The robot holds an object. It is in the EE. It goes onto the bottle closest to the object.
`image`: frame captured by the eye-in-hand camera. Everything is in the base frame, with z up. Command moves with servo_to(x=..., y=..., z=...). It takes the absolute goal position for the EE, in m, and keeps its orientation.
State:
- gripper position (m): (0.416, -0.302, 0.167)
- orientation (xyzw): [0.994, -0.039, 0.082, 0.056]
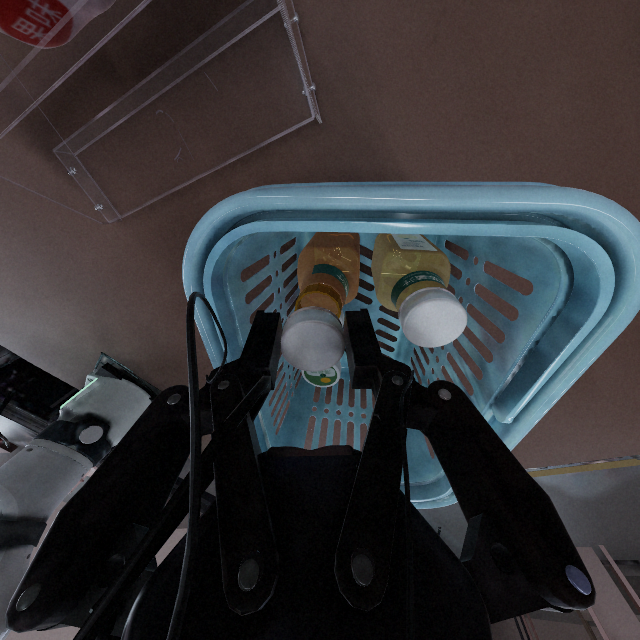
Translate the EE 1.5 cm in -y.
servo_to(x=0.416, y=-0.317, z=0.167)

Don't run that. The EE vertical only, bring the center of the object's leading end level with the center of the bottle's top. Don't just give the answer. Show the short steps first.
Now at (0.416, -0.302, 0.167)
Move by (0.000, 0.000, -0.016)
x: 0.416 + 0.000 = 0.416
y: -0.302 + 0.000 = -0.302
z: 0.167 - 0.016 = 0.151
Answer: servo_to(x=0.416, y=-0.302, z=0.151)
